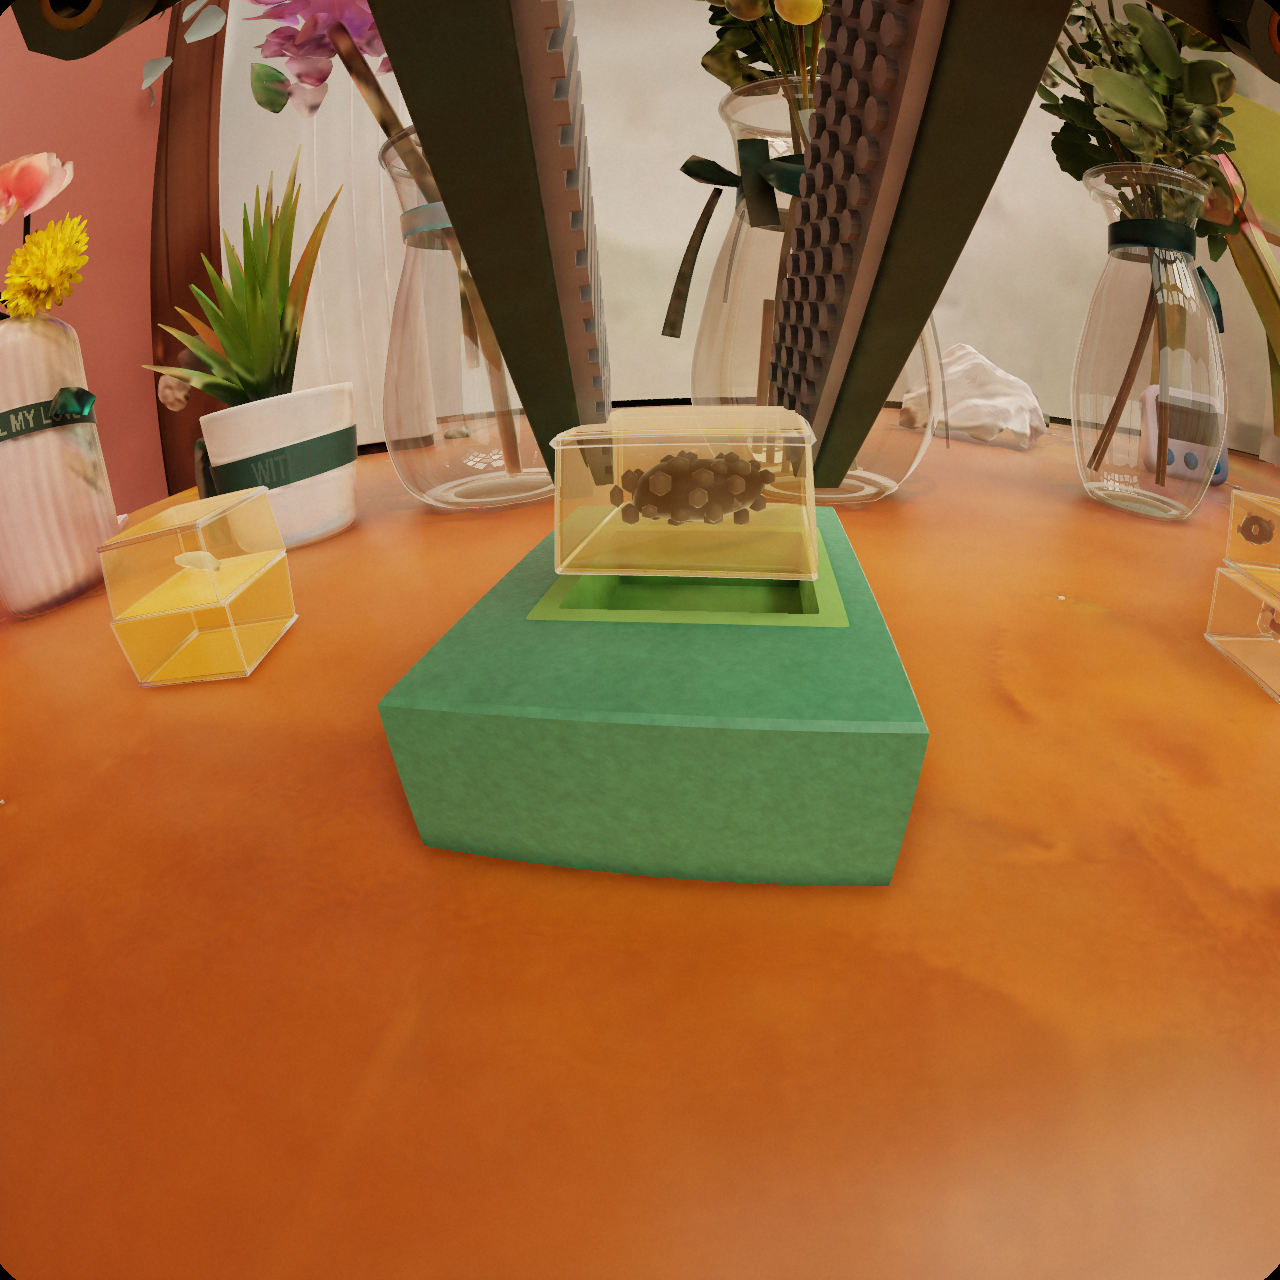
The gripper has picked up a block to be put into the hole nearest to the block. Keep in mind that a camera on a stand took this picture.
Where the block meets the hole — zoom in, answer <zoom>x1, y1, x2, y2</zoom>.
<zoom>430, 290, 890, 750</zoom>
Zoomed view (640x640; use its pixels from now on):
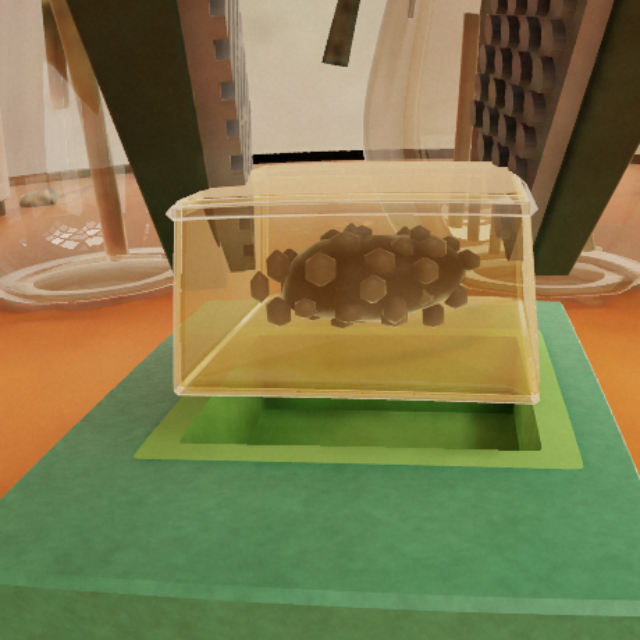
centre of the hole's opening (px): (373, 380)
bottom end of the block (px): (374, 341)
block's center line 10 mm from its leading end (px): (371, 237)
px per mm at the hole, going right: 10.2
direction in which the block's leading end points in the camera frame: [0.06, 0.90, 0.44]
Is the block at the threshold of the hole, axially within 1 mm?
no
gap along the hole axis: 4.4 mm
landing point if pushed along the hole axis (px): (375, 385)
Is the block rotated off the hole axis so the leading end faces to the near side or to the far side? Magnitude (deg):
0°
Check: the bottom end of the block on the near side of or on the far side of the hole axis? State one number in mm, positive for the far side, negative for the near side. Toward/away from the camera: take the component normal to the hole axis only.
-1.5
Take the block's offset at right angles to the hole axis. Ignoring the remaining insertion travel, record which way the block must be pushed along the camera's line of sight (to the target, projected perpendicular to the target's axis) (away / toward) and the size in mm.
Away, 1.5 mm
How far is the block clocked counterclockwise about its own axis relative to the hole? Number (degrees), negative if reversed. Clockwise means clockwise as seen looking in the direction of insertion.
-2
